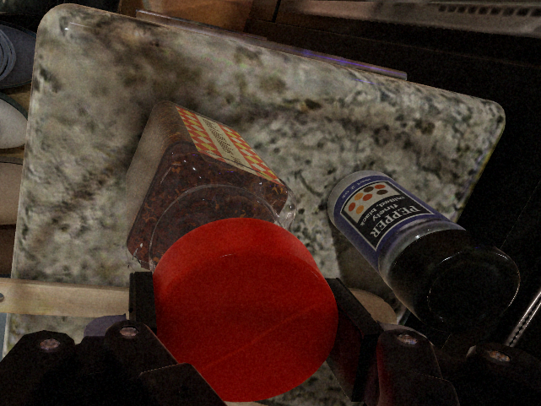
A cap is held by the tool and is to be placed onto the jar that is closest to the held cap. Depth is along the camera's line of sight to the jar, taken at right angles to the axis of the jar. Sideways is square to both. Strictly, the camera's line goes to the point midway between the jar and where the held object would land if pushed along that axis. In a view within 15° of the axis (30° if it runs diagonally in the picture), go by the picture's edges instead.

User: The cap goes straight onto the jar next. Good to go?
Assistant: Not yet. Move the cap 2.3 mm to the near side. Then guide it straight on.
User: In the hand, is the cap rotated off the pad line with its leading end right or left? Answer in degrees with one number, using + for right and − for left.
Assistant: 1
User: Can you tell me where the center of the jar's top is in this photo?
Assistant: [226, 276]
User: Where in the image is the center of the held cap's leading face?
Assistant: [232, 294]
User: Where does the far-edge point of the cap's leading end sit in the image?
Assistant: [254, 357]
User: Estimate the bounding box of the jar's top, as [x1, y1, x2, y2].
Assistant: [154, 208, 299, 335]
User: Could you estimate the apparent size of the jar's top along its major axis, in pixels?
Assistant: 146 px
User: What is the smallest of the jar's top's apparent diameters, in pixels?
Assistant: 124 px
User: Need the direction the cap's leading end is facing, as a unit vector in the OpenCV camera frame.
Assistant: [0.01, -0.43, 0.90]
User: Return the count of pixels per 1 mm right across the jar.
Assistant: 2.9
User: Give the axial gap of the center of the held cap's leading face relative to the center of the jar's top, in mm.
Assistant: 8.4 mm
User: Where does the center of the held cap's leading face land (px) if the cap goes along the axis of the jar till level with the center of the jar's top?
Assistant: [228, 281]
